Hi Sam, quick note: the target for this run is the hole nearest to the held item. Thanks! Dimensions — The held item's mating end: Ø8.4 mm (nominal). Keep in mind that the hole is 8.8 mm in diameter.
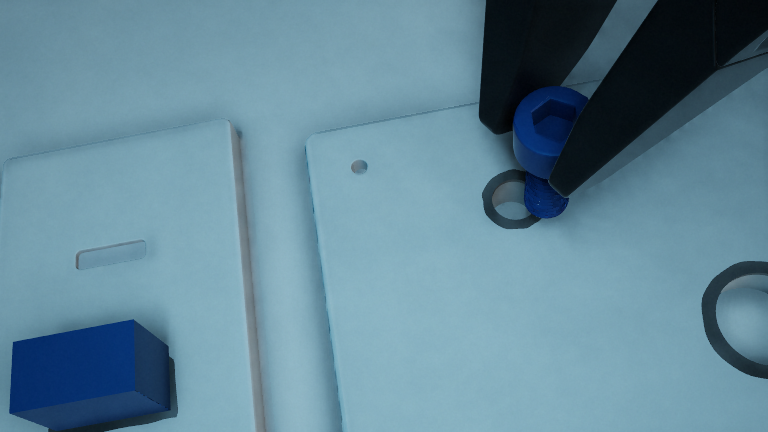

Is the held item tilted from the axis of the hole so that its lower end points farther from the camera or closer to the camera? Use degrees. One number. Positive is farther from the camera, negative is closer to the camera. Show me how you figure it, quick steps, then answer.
If it were straight, the held item would be seen about 27° from end-on
It's seen about 26° from end-on
Its top leans 27 - 26 = 1° closer to the camera, so its lower end points farther from the camera
Answer: 1
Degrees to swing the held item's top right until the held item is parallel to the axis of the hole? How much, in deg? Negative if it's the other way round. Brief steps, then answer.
Lower end at x=546, y=200
20 mm back along its center line: x=550, y=147
If it were straight, that would be at x=559, y=145
The difference has a component of 8.4 px left
At about 6.22 px/mm, that's 8.4 / 6.22 = 1.4 mm
Its top leans asin(1.4 / 20) = 4° that way, so its lower end points right
Answer: 4
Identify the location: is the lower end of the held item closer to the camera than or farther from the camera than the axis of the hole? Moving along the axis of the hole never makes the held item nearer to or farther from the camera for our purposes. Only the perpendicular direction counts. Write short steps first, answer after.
Lower end at x=546, y=200, hole at x=514, y=199
Gap along the axis ≈ 4.3 mm
Pushed straight in, it lands at x=543, y=210
Its miss has a component of 5.5 px closer to the camera
Scale that way ≈ 4.6 px/mm
Offset = 5.5 / 4.6 = 1.2 mm
Answer: Closer
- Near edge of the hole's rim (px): x=510, y=219
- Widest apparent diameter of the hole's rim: 46 px
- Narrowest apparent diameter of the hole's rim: 40 px
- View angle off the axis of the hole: 27°
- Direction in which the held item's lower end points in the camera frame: [0.16, 0.41, 0.90]
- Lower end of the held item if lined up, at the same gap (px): x=516, y=189
